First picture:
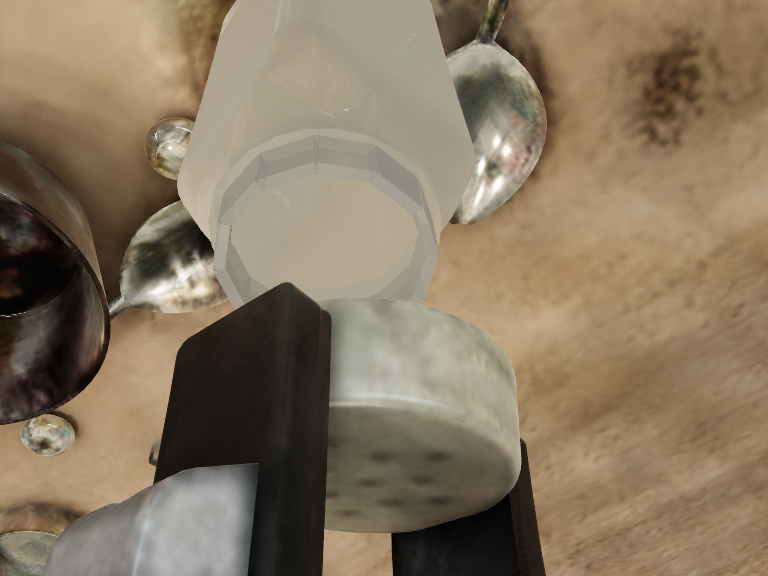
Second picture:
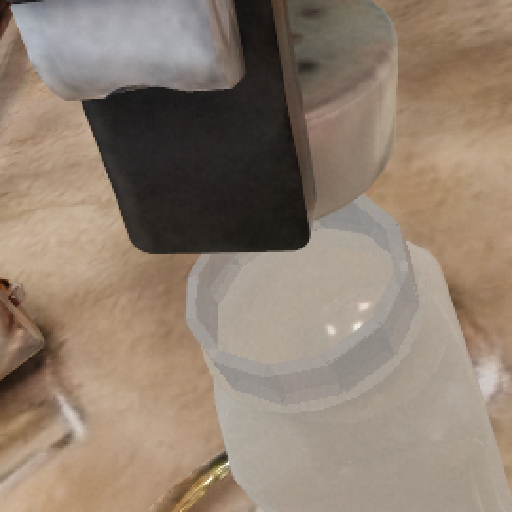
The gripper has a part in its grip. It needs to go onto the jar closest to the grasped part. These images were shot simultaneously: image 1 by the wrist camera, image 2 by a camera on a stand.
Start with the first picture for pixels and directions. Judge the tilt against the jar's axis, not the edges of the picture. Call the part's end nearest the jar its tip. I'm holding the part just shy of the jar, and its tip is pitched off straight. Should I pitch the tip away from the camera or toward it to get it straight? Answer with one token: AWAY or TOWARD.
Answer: AWAY
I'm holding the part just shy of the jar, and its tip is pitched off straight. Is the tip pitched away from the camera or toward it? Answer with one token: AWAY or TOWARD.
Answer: TOWARD
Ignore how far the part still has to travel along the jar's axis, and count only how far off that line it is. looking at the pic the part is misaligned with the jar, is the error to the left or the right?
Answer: to the right
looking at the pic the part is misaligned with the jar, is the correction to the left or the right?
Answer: to the left
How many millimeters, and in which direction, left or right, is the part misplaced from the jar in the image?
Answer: 6.3 mm, right
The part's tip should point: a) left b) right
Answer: a
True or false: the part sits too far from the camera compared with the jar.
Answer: True
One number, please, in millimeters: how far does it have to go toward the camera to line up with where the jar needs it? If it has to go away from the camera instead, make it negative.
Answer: +6.8 mm
